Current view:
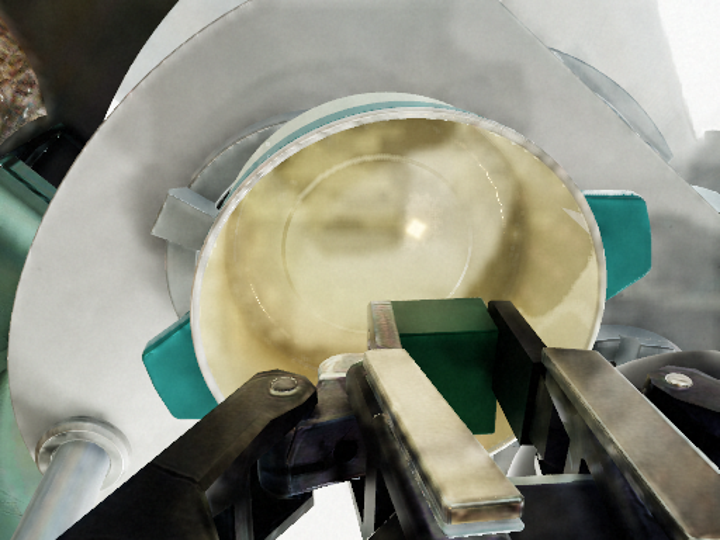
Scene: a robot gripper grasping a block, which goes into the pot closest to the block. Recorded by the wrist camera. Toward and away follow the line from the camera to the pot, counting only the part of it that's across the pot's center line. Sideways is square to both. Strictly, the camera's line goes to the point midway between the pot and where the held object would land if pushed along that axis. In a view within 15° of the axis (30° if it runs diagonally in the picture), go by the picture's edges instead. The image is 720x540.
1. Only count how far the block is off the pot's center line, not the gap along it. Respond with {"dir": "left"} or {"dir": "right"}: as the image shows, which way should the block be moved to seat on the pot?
{"dir": "left"}
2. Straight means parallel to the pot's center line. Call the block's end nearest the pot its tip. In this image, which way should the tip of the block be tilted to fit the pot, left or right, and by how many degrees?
Left, 2 degrees
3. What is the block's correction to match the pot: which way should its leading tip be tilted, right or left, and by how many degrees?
Left, 2 degrees
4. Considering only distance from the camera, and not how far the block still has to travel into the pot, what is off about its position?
It is too far from the camera
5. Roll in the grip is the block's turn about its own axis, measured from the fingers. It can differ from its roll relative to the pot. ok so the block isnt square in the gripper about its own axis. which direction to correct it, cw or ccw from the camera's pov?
cw
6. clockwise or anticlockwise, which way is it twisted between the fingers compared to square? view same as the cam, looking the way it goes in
anticlockwise
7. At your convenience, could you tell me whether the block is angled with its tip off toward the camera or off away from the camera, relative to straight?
Away
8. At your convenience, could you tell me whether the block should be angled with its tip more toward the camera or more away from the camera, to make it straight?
Toward
